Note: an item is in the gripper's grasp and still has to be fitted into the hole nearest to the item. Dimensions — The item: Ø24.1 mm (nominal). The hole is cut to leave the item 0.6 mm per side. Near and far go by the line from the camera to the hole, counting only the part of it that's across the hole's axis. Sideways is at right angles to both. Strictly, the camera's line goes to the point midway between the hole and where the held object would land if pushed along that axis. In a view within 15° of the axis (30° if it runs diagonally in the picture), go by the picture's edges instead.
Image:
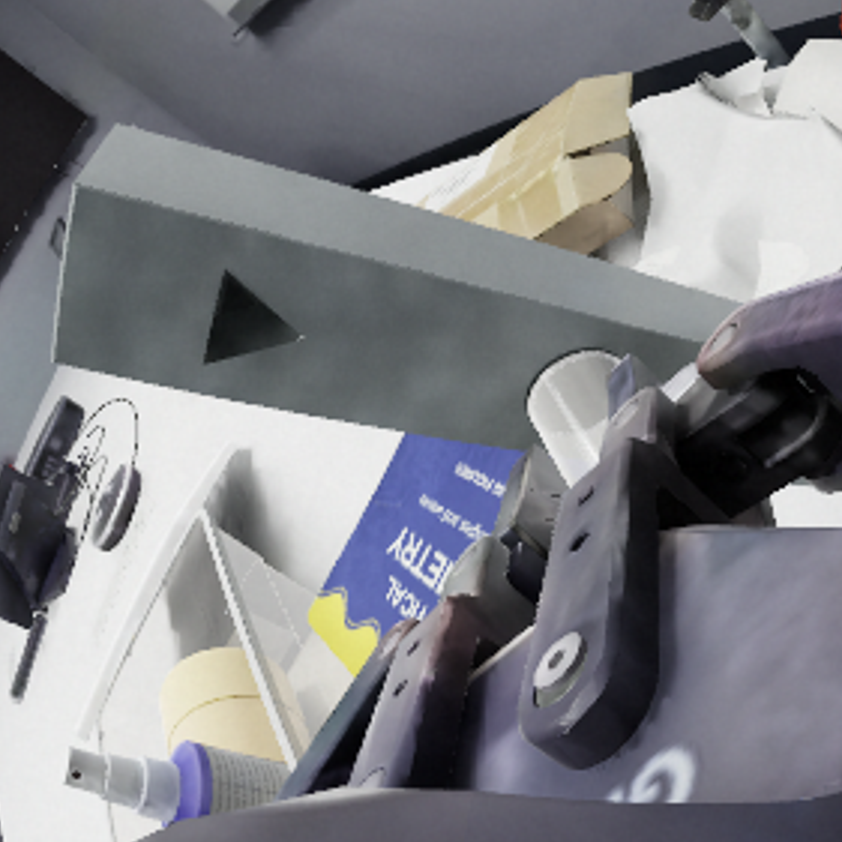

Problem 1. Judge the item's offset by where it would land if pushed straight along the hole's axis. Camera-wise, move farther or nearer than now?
Farther
